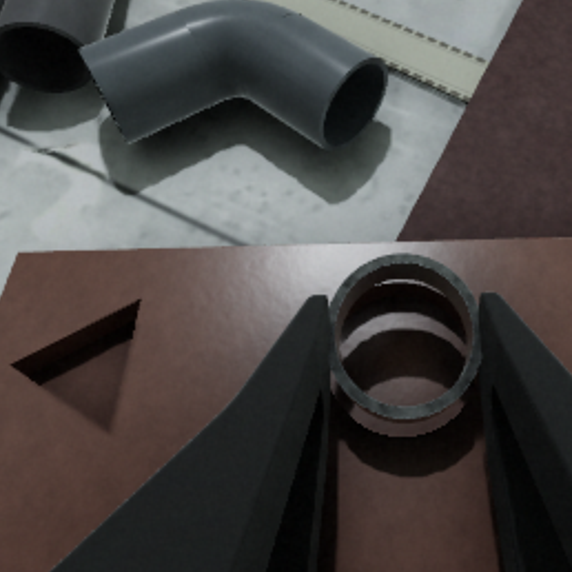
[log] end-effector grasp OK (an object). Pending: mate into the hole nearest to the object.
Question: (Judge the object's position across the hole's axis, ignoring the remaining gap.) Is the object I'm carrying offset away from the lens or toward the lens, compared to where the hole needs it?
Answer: It's offset away from the lens.
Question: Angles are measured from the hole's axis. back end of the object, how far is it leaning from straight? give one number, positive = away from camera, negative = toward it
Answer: -11.2°
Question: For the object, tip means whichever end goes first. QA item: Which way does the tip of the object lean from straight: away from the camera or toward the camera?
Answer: The tip leans 11.2° away from the camera.
